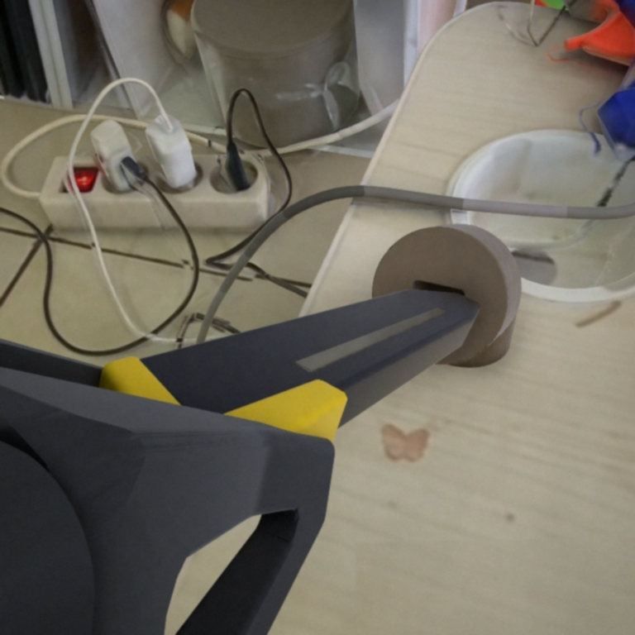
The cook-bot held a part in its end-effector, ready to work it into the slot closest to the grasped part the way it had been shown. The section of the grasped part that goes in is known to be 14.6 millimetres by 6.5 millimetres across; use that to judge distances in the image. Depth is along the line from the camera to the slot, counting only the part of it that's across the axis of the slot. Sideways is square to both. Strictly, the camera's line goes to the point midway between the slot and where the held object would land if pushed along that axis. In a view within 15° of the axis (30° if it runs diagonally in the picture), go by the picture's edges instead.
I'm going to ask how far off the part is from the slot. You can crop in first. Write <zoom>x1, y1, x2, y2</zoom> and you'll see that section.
<zoom>350, 190, 540, 380</zoom>
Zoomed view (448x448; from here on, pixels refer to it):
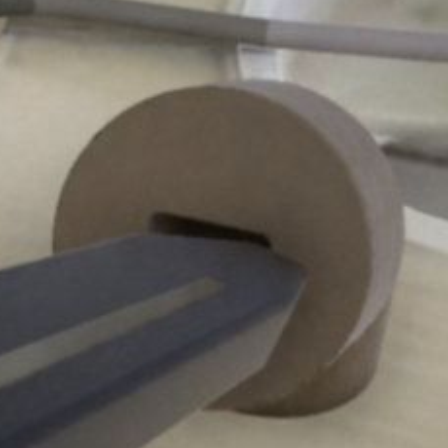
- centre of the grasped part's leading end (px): x=276, y=265
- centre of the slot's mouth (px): x=205, y=251
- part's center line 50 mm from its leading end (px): x=105, y=341
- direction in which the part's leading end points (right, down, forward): [0.49, -0.16, 0.86]
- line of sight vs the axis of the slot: 17°
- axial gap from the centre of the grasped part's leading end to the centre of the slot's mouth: 2 mm
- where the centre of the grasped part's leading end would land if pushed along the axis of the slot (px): x=280, y=262

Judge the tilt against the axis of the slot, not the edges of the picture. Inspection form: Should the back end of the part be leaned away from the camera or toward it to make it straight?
The back end should be leaned 5° toward the camera.

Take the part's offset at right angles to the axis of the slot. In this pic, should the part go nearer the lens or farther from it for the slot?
Farther

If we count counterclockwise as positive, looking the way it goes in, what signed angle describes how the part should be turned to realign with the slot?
10°

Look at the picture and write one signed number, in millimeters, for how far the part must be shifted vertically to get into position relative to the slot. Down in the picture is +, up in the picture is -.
-5 mm

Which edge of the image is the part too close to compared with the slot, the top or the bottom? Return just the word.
bottom
